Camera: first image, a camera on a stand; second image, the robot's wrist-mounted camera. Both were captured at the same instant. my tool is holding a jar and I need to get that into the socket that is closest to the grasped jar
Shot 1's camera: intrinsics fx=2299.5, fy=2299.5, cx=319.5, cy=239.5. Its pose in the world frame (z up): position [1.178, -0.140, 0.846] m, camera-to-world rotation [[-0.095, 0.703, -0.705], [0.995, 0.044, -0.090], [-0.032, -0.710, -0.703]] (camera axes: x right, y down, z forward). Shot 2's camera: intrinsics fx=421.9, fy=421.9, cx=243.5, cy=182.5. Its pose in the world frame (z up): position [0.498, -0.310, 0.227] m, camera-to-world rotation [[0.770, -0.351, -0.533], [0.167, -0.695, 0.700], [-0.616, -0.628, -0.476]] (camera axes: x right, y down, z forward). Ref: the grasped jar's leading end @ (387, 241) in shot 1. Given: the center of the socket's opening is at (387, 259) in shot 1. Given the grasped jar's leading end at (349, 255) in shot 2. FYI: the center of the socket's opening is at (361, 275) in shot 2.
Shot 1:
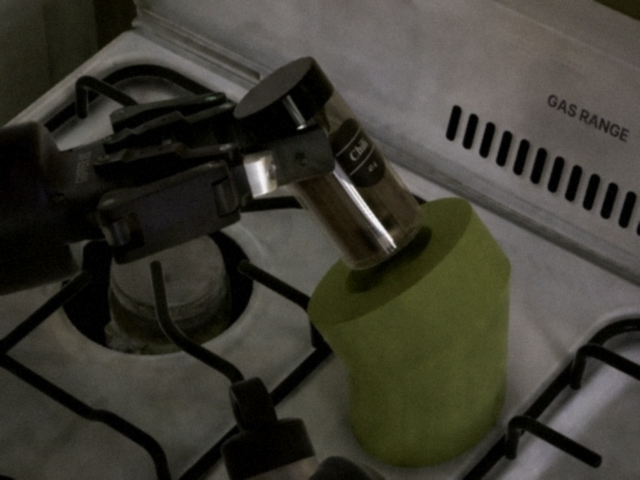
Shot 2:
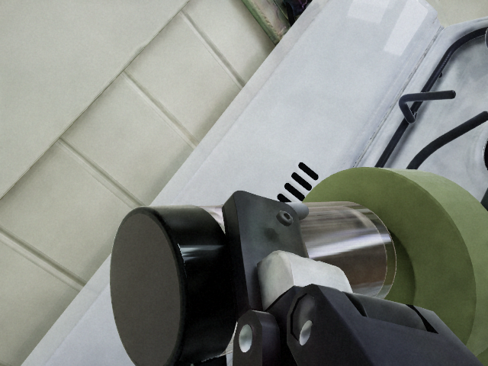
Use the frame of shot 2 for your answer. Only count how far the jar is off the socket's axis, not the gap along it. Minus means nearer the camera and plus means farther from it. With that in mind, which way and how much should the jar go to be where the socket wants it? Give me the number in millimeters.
+4.8 mm
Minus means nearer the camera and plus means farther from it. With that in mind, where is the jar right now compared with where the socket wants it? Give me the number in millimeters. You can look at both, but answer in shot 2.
-4.8 mm
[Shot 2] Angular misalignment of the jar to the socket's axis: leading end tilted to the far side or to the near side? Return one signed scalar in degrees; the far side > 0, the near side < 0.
0
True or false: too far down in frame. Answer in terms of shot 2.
False
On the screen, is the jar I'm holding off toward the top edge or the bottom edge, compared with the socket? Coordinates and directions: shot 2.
top
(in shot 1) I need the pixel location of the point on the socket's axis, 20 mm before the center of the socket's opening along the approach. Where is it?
(364, 226)
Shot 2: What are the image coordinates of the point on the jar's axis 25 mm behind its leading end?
(308, 262)
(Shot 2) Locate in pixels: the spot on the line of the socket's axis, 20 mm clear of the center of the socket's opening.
(330, 281)
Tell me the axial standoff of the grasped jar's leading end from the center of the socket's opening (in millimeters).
10.5
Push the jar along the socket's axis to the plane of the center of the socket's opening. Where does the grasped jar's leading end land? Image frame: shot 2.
(365, 252)
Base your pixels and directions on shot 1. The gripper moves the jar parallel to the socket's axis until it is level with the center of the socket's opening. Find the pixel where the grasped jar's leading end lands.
(399, 258)
